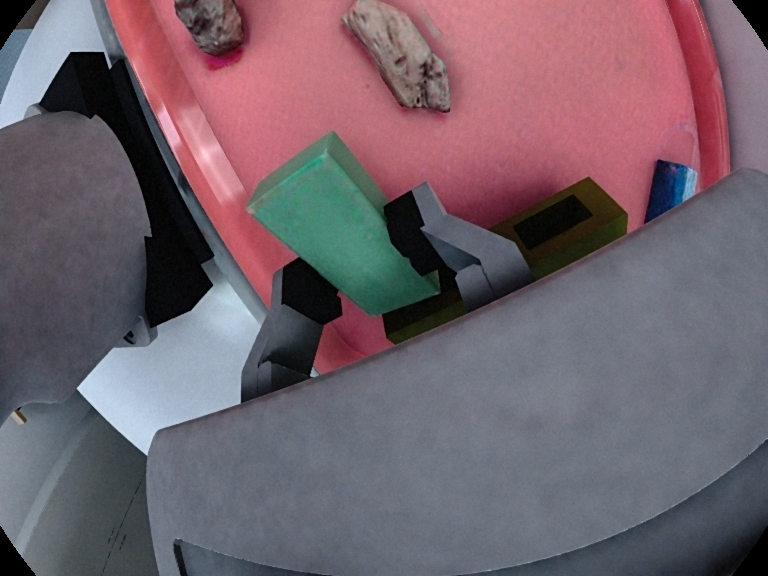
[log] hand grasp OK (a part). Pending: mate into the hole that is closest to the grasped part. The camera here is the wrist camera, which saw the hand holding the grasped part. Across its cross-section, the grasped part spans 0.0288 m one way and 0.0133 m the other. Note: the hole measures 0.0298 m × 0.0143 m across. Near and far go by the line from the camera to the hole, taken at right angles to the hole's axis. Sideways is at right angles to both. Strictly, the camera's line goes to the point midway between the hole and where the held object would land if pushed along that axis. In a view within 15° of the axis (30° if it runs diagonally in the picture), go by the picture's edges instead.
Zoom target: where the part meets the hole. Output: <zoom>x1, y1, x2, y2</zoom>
<zoom>270, 130, 560, 420</zoom>
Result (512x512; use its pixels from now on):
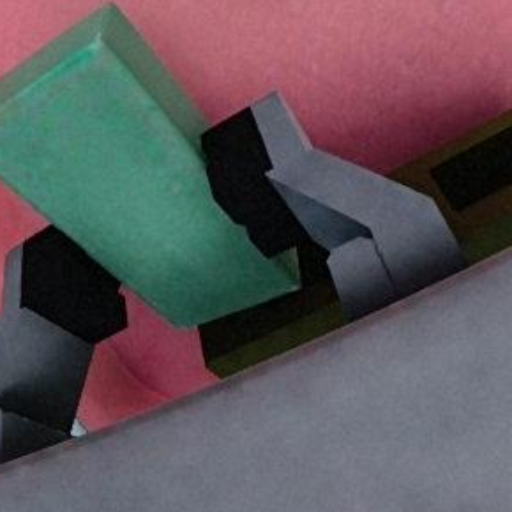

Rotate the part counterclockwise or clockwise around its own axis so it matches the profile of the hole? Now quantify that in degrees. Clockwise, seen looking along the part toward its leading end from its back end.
counterclockwise, 9°

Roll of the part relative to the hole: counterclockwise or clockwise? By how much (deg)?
clockwise, 9°

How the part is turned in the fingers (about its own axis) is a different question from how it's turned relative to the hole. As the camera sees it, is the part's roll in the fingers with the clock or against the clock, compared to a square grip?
with the clock

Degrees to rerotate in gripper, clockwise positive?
-7°

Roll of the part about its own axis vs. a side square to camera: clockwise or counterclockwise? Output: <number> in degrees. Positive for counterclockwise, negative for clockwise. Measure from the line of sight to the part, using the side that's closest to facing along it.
-31

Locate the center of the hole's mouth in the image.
(292, 267)

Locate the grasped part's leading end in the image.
(237, 286)

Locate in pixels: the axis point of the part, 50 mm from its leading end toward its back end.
(80, 121)

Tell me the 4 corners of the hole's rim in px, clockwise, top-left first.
(228, 273), (341, 214), (363, 260), (239, 321)

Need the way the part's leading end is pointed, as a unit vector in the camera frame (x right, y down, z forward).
[0.52, 0.52, 0.67]

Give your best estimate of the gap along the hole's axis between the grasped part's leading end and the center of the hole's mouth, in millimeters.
7.5 mm

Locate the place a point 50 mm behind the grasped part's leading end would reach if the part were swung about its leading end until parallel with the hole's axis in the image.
(81, 123)

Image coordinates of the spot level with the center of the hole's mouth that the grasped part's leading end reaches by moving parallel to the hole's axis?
(253, 303)
